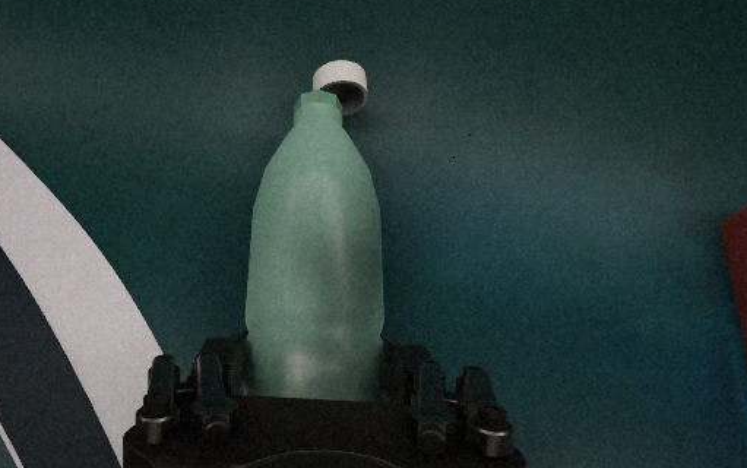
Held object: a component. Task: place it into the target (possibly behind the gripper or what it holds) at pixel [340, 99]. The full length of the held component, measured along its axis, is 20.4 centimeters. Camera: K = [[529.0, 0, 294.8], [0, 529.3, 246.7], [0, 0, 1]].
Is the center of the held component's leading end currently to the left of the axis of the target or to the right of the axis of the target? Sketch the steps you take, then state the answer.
Leading end at (318, 105), target at (340, 99)
Gap along the axis ≈ 16.1 mm
Pushed straight in, it lands at (316, 81)
Its miss has a component of 22.7 px to the left
Scale that way ≈ 1.83 px/mm
Offset = 22.7 / 1.83 = 12.4 mm
So: left
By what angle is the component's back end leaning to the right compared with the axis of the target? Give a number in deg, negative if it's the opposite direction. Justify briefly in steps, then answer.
Leading end at (318, 105)
50 mm back along its center line: (316, 188)
If it were straight, that would be at (323, 189)
The difference has a component of 6.3 px to the left
At about 2.06 px/mm, that's 6.3 / 2.06 = 3.1 mm
Its back end leans asin(3.1 / 50) = 4° that way, so its leading end points to the right
So: -4
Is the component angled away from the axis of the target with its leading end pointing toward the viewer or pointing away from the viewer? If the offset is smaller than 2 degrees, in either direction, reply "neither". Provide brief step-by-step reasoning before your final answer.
If it were straight, the component would be seen about 52° from end-on
It's seen about 51° from end-on
Its back end leans 52 - 51 = 1° toward the viewer, so its leading end points away from the viewer
So: neither
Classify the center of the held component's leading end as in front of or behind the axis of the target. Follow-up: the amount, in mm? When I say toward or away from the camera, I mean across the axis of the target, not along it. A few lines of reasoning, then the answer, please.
Leading end at (318, 105), target at (340, 99)
Gap along the axis ≈ 16.1 mm
Pushed straight in, it lands at (316, 81)
Its miss has a component of 19.7 px toward the viewer
Scale that way ≈ 1.21 px/mm
Offset = 19.7 / 1.21 = 16.3 mm
So: in front, 16.3 mm
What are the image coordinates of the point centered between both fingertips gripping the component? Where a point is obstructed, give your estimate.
(313, 339)
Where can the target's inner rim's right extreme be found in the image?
(364, 96)
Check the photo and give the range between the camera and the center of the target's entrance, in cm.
31.0 cm
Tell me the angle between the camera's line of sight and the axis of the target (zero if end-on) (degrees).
51 degrees
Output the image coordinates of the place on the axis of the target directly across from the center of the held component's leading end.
(342, 122)
